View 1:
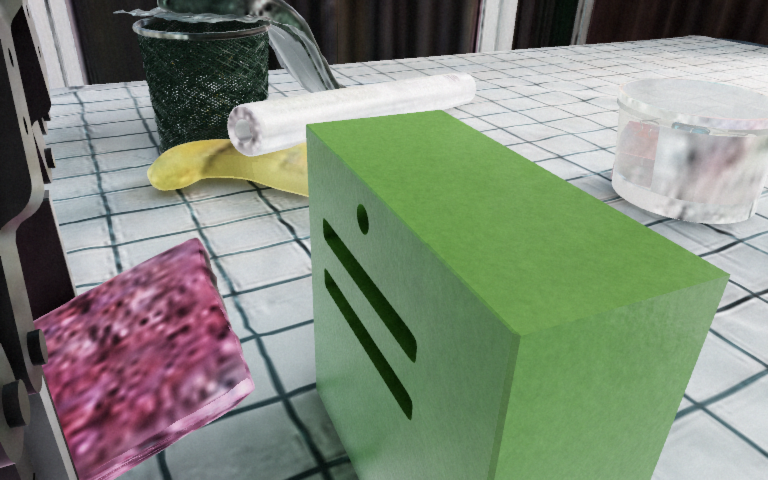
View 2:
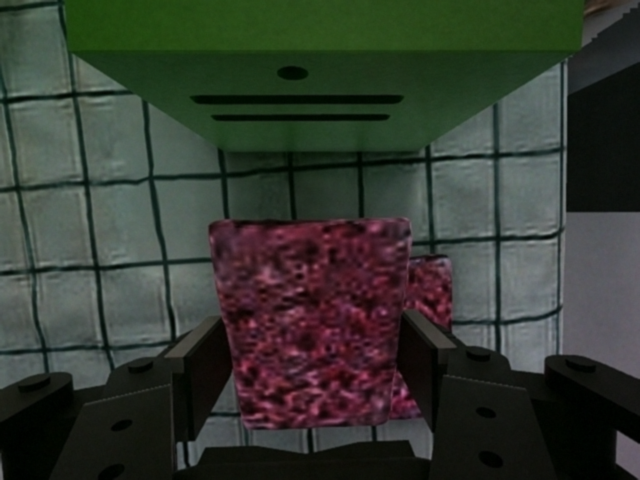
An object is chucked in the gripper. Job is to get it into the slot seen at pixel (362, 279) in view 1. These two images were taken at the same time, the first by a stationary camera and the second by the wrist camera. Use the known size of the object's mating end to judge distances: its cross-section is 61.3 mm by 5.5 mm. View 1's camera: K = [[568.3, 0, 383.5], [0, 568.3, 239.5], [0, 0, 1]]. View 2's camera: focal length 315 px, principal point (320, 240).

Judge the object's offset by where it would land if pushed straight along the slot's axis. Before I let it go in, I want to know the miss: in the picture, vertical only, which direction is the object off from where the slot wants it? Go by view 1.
Up
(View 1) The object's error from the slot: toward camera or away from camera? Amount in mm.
Toward camera, 6.1 mm.
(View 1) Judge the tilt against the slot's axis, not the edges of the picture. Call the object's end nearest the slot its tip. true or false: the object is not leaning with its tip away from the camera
true
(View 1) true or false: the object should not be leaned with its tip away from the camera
false
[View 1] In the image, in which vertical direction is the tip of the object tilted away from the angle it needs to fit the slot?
Up
